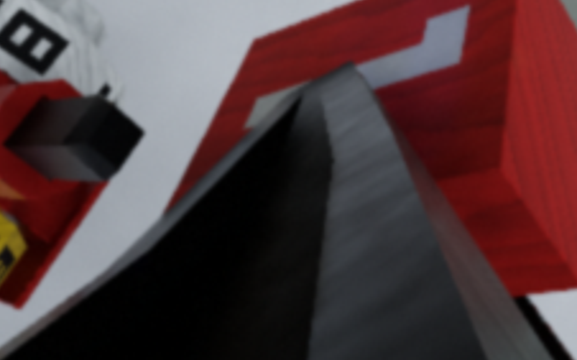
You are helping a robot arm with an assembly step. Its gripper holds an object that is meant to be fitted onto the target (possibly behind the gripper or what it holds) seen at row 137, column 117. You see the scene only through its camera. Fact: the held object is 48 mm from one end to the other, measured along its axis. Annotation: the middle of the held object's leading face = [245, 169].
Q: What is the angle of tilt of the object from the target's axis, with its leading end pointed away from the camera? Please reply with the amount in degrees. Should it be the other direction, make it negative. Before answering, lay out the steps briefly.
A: If it were straight, the object would be seen about 38° from end-on
It's seen about 49° from end-on
Its tail end leans 49 - 38 = 11° away from the camera, so its leading end points towards the camera
Final answer: -11
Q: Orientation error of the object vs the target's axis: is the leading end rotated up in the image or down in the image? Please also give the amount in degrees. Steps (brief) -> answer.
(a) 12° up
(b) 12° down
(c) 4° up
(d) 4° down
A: Leading end at [245, 169]
30 mm back along its center line: [418, 123]
If it were straight, that would be at [400, 172]
The difference has a component of 49.2 px up in the image
At about 8.17 px/mm, that's 49.2 / 8.17 = 6.0 mm
Its tail end leans asin(6.0 / 30) = 12° that way, so its leading end points down in the image
Final answer: b
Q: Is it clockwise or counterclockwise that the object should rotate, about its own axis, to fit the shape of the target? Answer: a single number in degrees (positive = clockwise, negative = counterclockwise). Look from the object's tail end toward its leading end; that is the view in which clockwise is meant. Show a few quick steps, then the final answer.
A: Across its leading end, its midline runs from [206, 127] to [282, 209]
Matched to the target, that would run from [207, 126] to [281, 209]
So it's rolled about 1° counterclockwise
Final answer: 1
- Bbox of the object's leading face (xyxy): [144, 38, 316, 331]
